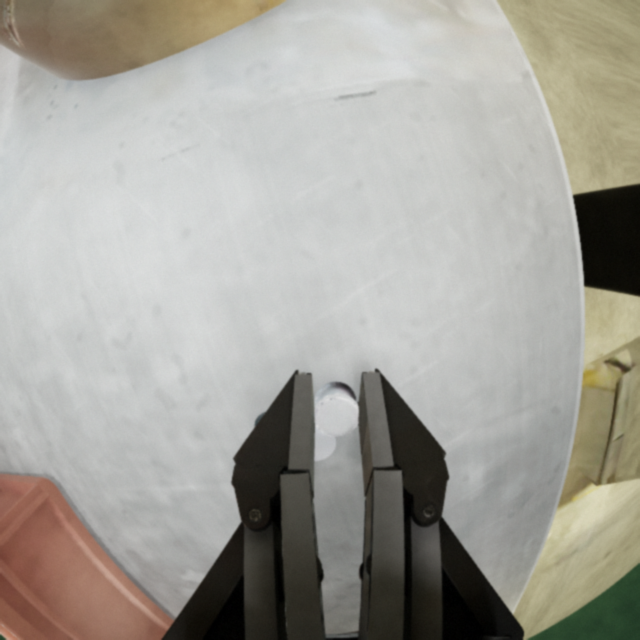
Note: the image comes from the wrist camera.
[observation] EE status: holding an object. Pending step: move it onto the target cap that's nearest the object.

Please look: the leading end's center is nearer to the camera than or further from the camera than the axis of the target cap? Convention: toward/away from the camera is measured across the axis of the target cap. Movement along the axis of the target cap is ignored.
Nearer
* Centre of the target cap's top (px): (335, 403)
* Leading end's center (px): (336, 414)
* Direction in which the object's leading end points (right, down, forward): [-0.03, -0.19, 0.98]
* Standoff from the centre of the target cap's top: 15 mm
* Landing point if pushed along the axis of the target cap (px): (334, 399)
